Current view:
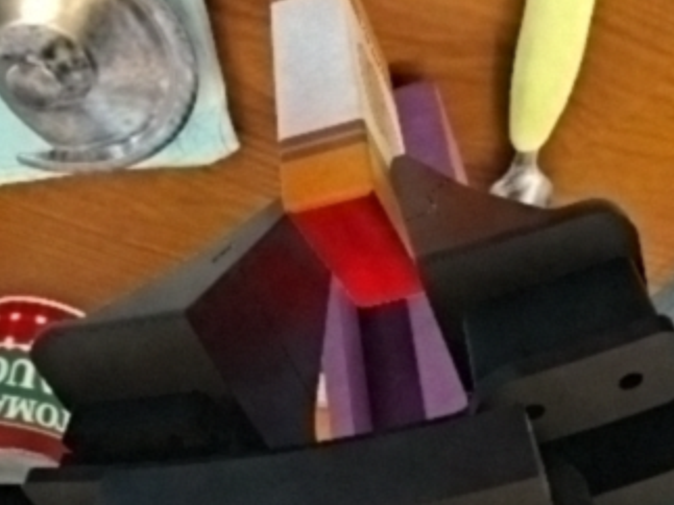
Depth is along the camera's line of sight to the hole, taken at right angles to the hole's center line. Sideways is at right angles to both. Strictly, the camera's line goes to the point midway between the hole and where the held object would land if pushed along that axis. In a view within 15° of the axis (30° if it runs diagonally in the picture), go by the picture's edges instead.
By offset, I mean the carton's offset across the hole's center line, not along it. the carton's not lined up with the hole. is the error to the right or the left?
to the right

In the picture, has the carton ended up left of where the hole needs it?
No

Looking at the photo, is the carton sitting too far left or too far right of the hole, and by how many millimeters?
Too far right, 20.4 mm

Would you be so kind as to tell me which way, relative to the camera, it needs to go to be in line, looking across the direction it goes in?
Toward the camera

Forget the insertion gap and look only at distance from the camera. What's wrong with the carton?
Too far from the camera.

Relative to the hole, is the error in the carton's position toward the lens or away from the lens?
Away from the lens

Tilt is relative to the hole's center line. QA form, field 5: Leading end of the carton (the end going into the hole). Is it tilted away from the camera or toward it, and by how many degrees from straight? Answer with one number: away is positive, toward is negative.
-3.2°
